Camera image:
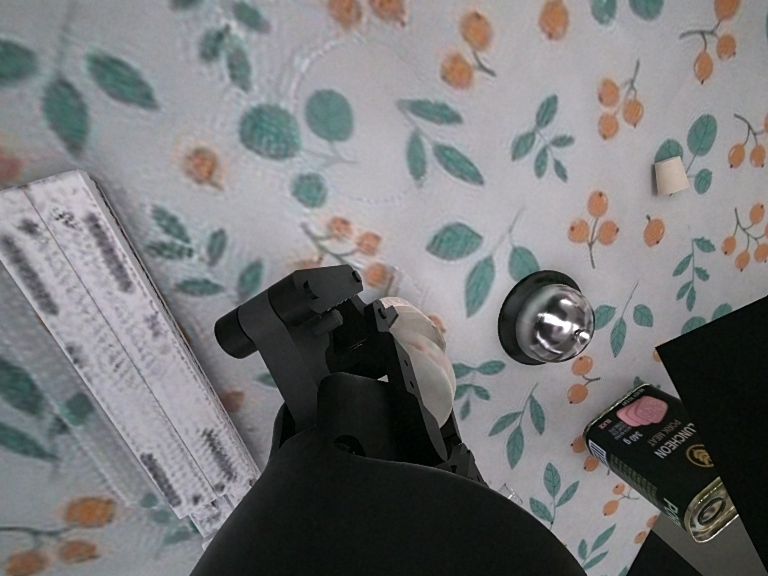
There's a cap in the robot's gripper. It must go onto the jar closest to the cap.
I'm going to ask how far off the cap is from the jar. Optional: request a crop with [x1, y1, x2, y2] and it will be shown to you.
[260, 250, 470, 460]
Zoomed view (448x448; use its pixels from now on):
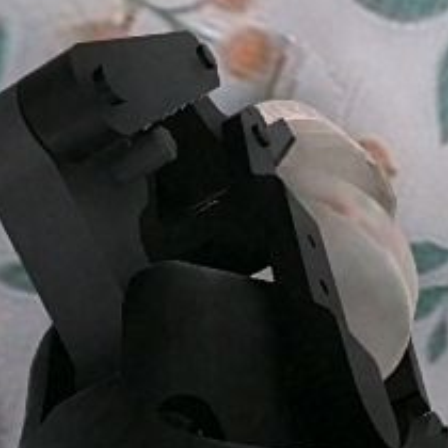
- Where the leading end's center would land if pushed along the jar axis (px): (266, 217)
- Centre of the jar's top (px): (319, 221)
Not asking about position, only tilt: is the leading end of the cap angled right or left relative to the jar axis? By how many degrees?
32 degrees right
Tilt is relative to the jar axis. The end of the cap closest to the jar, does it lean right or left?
It leans right.
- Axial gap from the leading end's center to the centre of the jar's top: 31.5 mm
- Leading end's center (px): (300, 271)
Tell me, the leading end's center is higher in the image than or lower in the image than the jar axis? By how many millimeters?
2.9 mm higher
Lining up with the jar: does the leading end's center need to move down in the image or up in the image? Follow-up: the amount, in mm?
2.9 mm down
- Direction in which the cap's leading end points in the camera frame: [0.30, -0.32, 0.90]
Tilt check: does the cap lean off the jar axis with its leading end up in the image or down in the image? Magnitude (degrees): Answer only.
6 degrees up
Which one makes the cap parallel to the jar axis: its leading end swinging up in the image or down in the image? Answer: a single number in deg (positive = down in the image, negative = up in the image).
6
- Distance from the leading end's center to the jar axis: 15.9 mm
